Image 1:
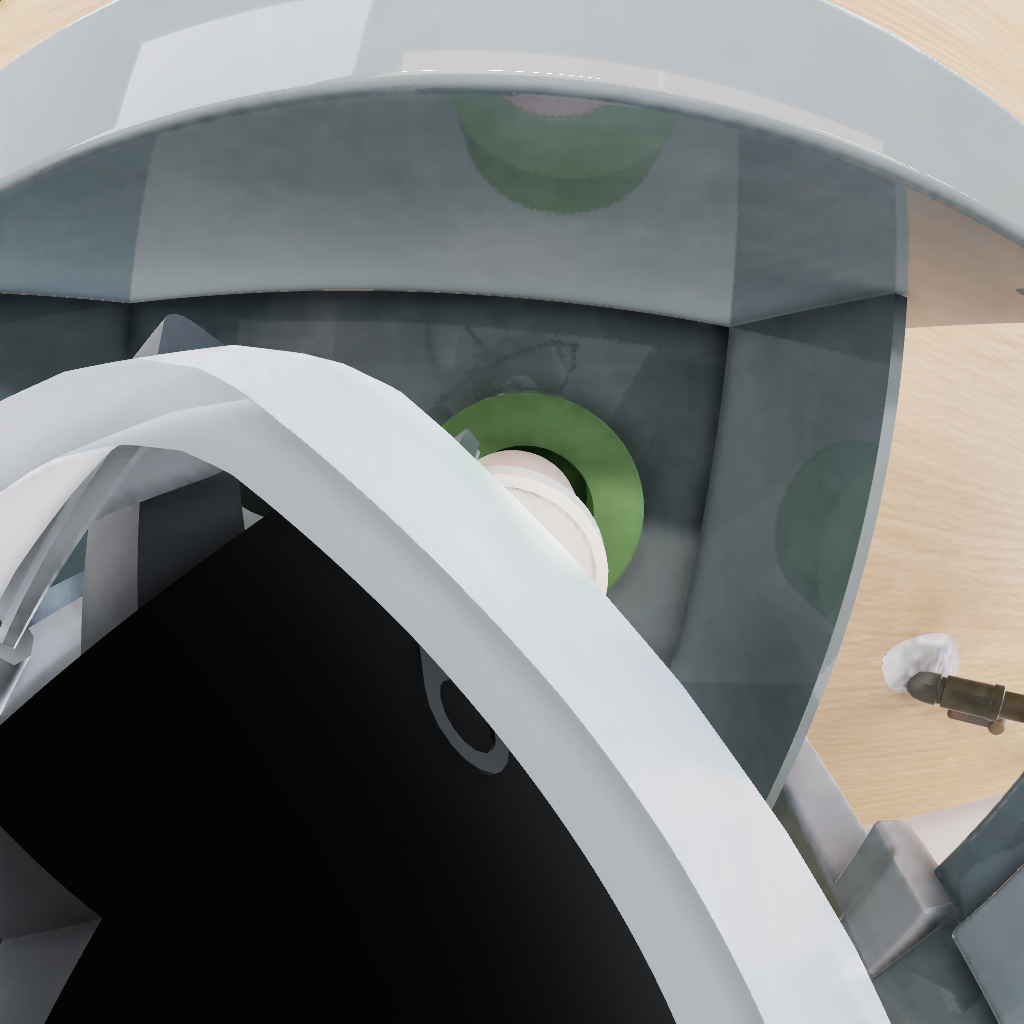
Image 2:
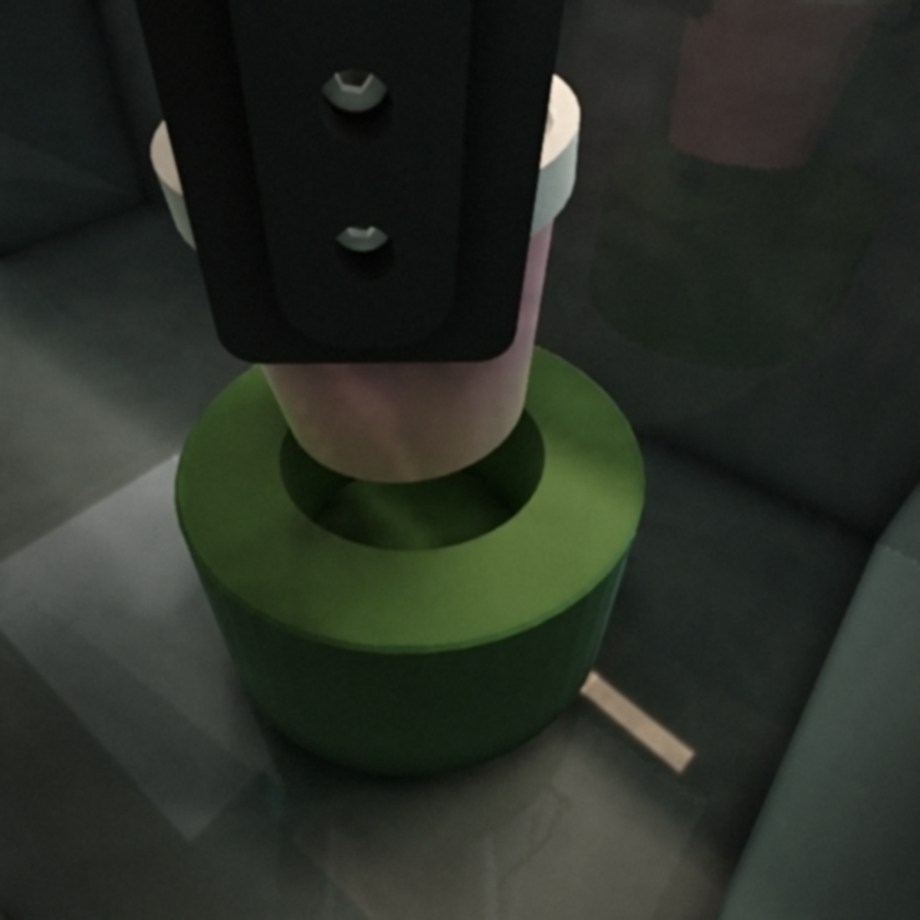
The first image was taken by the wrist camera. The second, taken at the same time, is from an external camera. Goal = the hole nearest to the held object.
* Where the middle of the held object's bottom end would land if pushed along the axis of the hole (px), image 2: [407, 430]
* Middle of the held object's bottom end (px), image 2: [406, 392]
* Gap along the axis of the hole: 9.5 mm
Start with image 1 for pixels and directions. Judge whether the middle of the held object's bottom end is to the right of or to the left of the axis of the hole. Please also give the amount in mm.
3.6 mm left
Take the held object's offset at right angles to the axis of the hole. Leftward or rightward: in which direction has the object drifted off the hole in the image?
Leftward
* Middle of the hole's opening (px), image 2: [413, 446]
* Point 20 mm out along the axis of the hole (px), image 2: [410, 361]
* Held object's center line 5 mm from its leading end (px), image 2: [403, 372]
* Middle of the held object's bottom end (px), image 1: [513, 512]
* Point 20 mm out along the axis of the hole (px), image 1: [523, 530]
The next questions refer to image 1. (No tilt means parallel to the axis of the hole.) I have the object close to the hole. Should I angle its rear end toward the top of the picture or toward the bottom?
Top
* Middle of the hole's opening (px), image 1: [524, 514]
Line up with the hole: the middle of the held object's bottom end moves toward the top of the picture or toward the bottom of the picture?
Down
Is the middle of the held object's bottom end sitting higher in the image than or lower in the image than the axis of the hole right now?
Higher
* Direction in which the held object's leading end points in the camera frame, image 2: [0.05, 0.67, 0.74]
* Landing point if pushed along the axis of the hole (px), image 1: [514, 505]
